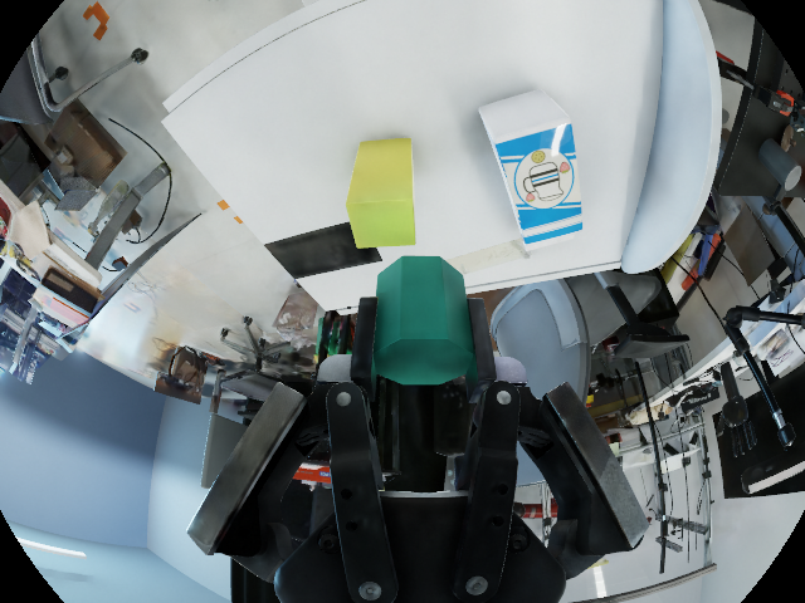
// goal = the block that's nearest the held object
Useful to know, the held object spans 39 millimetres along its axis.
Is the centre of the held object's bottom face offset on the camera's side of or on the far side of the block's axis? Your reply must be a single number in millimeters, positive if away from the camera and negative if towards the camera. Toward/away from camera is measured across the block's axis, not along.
13.9

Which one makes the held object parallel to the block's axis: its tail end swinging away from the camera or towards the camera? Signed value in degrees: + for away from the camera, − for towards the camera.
5

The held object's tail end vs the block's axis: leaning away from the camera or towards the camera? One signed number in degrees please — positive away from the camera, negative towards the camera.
-5

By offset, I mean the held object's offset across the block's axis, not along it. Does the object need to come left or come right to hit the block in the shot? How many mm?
Left, 17.7 mm

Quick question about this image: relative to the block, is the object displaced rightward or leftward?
It's displaced rightward.
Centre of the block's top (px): (382, 226)
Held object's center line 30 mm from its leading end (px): (422, 344)
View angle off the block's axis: 43°
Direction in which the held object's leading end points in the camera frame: [0.01, -0.78, 0.62]
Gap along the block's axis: 23.8 mm
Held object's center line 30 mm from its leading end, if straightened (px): (422, 347)
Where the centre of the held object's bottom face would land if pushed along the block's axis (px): (419, 247)
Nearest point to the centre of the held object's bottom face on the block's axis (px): (379, 265)
